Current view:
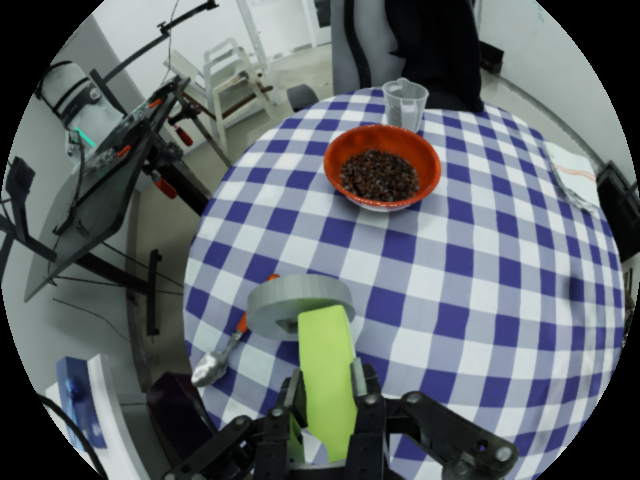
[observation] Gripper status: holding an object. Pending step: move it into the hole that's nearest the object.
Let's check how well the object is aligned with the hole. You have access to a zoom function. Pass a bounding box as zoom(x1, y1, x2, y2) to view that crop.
zoom(170, 190, 460, 480)
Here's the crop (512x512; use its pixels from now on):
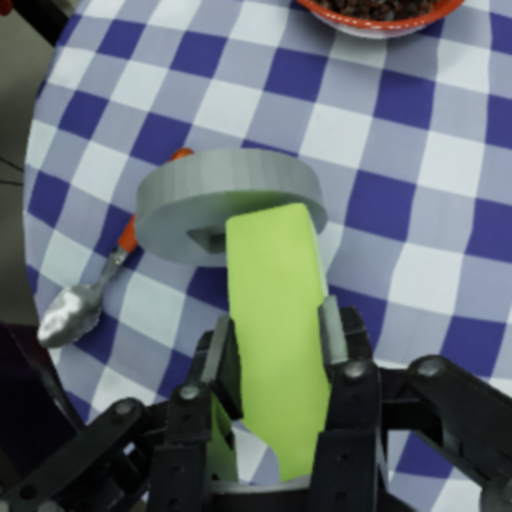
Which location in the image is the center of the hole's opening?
(232, 237)
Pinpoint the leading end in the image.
(273, 225)
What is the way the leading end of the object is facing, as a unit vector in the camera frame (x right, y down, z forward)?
[-0.09, -0.66, 0.75]
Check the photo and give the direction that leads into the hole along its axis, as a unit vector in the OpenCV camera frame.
[-0.14, -0.72, 0.68]
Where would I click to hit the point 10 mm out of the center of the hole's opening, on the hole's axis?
(234, 257)
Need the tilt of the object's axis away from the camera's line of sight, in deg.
62°
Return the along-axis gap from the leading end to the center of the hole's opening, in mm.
4.1 mm
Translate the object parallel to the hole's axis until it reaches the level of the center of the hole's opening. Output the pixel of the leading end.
(271, 217)
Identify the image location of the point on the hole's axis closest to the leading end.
(233, 245)
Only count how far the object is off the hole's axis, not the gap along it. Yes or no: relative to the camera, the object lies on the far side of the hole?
No
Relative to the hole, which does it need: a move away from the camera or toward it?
away
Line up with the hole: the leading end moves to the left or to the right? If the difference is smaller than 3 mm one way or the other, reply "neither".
Left
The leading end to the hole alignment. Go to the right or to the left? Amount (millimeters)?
Left, 18.8 mm
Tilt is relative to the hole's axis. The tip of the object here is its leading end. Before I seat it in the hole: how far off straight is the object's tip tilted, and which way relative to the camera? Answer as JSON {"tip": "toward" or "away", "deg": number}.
{"tip": "away", "deg": 5}
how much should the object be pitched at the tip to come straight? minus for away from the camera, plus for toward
+5°
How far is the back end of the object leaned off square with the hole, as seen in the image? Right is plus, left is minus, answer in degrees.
-2°
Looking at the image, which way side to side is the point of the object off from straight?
Right
